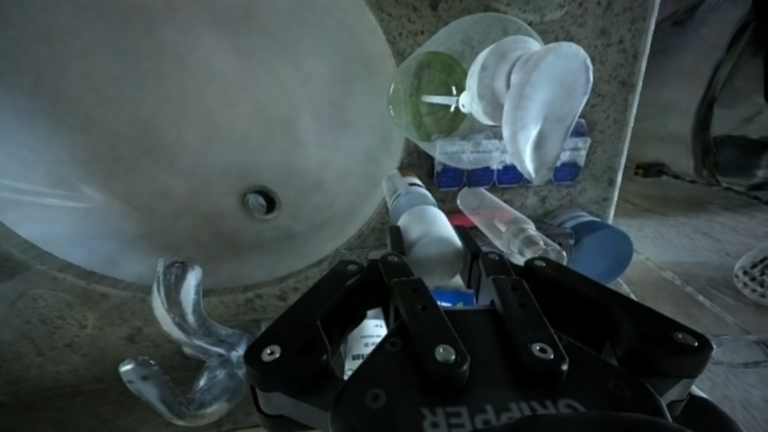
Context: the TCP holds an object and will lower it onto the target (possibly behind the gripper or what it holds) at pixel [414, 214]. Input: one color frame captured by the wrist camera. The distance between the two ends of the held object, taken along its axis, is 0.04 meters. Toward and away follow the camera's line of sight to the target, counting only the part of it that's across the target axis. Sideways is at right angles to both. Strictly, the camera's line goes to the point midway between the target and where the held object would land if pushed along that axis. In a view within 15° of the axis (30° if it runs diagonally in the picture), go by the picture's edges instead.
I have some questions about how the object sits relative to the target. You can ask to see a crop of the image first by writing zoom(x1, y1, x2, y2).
zoom(340, 160, 460, 280)
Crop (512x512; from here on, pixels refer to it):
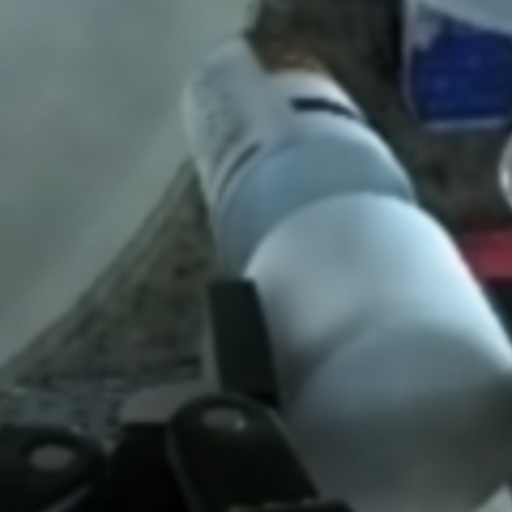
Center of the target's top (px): [318, 231]
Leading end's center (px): [351, 296]
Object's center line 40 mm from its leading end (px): [400, 433]
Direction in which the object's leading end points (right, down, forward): [-0.02, -0.38, 0.93]
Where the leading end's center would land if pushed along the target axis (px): [325, 243]

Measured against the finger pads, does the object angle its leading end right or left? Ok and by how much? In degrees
Right, 1°

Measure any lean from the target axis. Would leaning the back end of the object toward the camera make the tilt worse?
Yes

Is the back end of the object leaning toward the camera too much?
Yes

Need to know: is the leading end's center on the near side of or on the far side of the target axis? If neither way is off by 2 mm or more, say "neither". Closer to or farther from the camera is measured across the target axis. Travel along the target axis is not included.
Far side

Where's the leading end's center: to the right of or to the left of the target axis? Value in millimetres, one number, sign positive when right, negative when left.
0.2
